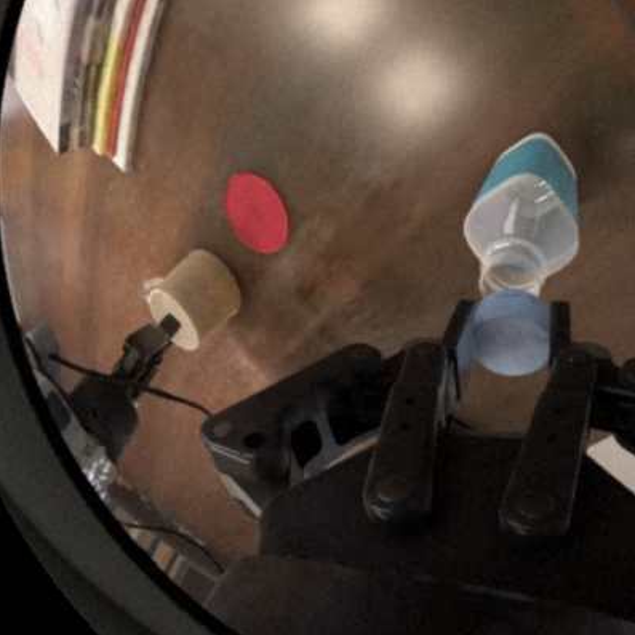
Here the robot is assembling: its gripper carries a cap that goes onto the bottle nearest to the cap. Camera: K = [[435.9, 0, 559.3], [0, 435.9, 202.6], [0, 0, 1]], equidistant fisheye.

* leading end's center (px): [513, 321]
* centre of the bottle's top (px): [509, 288]
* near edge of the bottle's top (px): [514, 262]
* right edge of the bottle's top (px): [539, 294]
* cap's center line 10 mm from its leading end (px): [511, 337]
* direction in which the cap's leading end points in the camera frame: [-0.01, -0.35, 0.93]
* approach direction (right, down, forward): [0.02, -0.39, 0.92]
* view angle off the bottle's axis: 35 deg
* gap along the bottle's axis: 24.0 mm
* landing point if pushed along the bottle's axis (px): [520, 287]
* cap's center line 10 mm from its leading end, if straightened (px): [510, 338]

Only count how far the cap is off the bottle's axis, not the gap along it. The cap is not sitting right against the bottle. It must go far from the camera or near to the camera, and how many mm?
Far from the camera, by 1.4 mm.

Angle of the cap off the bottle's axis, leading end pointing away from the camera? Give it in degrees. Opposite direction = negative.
2
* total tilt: 3 deg
